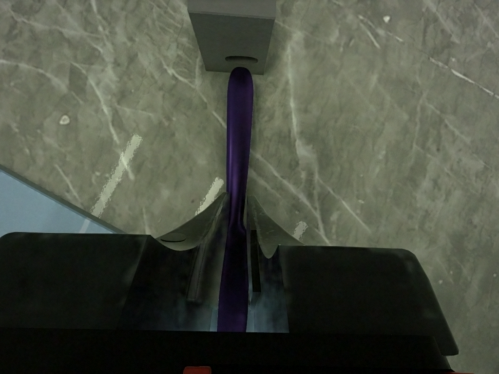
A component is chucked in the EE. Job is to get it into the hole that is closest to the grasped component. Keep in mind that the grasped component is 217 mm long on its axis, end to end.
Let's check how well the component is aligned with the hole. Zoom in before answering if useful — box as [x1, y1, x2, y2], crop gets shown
[180, 20, 310, 150]
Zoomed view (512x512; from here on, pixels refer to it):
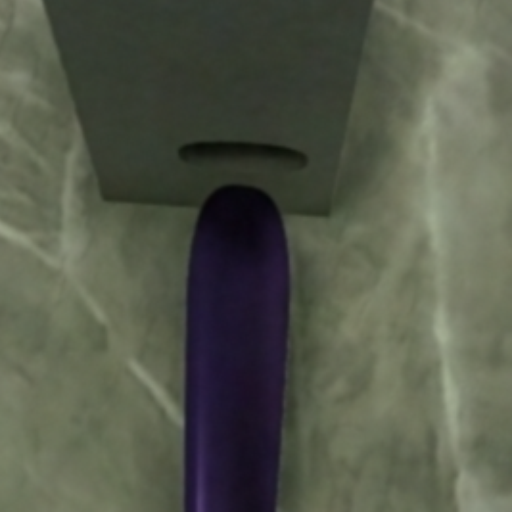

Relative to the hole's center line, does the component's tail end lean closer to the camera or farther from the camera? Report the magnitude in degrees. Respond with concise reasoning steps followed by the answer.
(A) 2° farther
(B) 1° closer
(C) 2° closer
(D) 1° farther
If it were straight, the component would be seen about 63° from end-on
It's seen about 61° from end-on
Its tail end leans 63 - 61 = 2° closer to the camera, so its leading end points farther from the camera
Final answer: C

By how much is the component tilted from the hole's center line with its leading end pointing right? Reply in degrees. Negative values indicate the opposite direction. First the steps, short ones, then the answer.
Leading end at (241, 187)
50 mm back along its center line: (228, 484)
If it were straight, that would be at (225, 485)
The difference has a component of 2.9 px right
At about 6.01 px/mm, that's 2.9 / 6.01 = 0.5 mm
Its tail end leans asin(0.5 / 50) = 1° that way, so its leading end points left
Final answer: -1

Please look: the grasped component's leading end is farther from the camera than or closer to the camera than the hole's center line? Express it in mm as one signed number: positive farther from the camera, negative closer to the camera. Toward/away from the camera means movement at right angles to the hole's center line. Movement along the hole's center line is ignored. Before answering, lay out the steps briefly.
Leading end at (241, 187), hole at (243, 157)
Gap along the axis ≈ 7.5 mm
Pushed straight in, it lands at (243, 142)
Its miss has a component of 14.6 px closer to the camera
Scale that way ≈ 3.25 px/mm
Offset = 14.6 / 3.25 = 4.5 mm
Final answer: -4.5
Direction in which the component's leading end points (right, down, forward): [0.04, -1.00, 0.03]
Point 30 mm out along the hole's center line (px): (233, 331)
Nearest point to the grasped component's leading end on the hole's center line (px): (240, 200)
